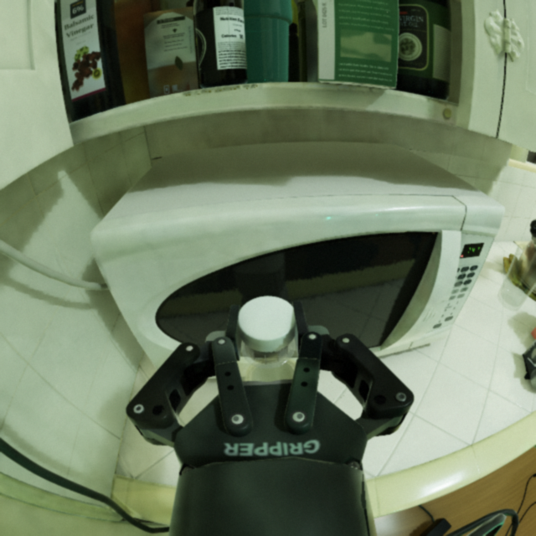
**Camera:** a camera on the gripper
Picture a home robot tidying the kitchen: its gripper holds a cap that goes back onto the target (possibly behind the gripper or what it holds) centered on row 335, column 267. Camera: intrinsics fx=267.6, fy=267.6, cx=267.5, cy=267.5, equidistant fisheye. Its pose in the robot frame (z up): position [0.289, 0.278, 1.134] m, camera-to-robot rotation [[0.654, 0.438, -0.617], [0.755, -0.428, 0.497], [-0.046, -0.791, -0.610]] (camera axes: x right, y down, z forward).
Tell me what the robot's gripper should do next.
Move the cap 5 mm toward the viewer. Then push it straight on.
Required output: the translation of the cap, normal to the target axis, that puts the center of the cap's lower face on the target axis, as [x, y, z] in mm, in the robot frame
[3.4, -3.4, 0.0]
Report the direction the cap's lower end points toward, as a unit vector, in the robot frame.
[-0.01, 0.00, -1.00]
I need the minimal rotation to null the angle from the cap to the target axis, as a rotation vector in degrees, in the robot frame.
[0, -1, 0]
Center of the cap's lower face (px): [267, 328]
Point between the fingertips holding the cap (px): [266, 313]
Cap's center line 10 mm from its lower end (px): [267, 319]
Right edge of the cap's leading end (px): [295, 326]
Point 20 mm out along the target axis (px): [265, 316]
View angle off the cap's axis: 39 degrees
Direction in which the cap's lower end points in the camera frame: [0.04, 0.79, 0.62]
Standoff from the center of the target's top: 2 mm
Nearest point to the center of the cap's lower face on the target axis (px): [267, 334]
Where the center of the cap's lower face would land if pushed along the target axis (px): [267, 330]
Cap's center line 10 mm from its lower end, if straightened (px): [266, 319]
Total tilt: 1 degree
